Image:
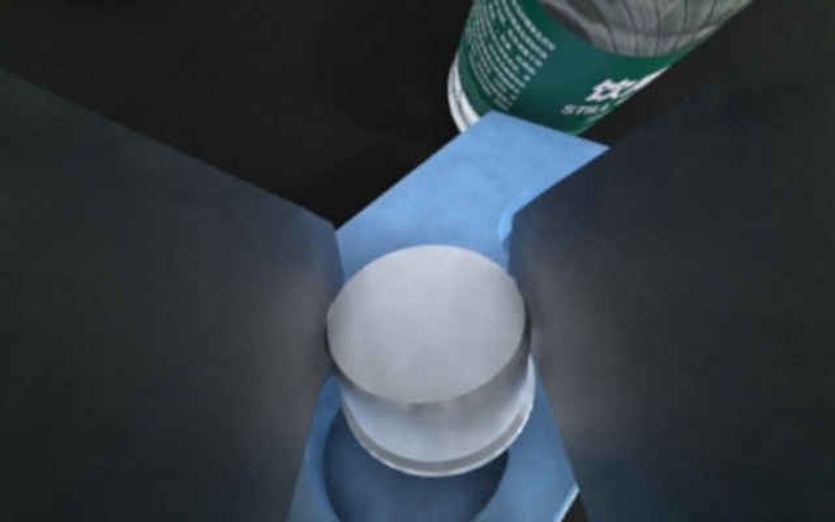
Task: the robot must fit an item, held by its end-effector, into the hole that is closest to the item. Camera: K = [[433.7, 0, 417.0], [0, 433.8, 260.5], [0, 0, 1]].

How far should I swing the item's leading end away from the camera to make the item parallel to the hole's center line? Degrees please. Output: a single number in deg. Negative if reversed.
4
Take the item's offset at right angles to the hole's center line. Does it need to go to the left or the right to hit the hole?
left
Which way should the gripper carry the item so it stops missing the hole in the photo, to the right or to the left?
It should carry it to the left.
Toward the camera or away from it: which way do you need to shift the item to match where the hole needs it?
Toward
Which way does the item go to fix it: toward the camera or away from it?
Toward the camera, 4.8 mm.
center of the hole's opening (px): (405, 425)
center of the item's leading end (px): (436, 376)
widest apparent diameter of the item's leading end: 192 px
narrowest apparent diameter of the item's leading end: 172 px
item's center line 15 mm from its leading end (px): (425, 321)
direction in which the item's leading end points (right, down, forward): [0.13, 0.71, 0.69]
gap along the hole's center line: 0.0037 m
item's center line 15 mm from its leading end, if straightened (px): (425, 328)
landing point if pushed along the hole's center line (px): (438, 386)
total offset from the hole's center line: 0.0087 m
